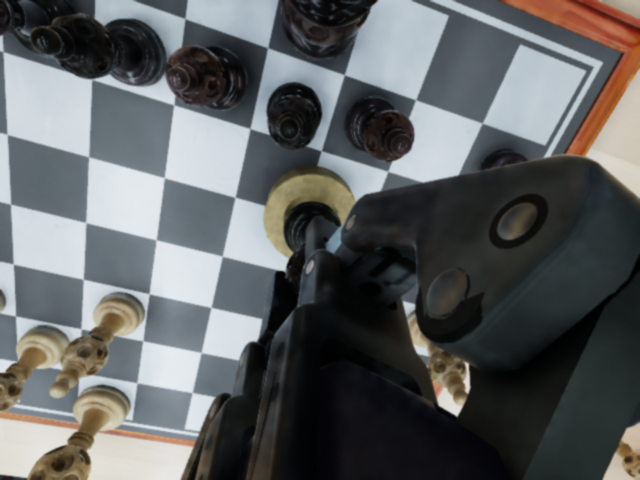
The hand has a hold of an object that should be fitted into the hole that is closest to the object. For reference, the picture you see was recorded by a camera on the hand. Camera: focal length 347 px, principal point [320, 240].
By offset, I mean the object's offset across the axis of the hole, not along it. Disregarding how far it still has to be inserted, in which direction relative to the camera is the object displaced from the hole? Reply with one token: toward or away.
toward
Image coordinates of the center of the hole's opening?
[311, 221]
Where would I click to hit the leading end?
[312, 227]
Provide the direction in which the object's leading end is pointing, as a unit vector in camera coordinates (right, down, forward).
[-0.03, -0.42, 0.91]
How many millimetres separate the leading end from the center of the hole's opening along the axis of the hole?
15.1 mm
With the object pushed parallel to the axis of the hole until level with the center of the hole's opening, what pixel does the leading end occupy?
[312, 217]
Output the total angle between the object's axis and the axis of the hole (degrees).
1.3°
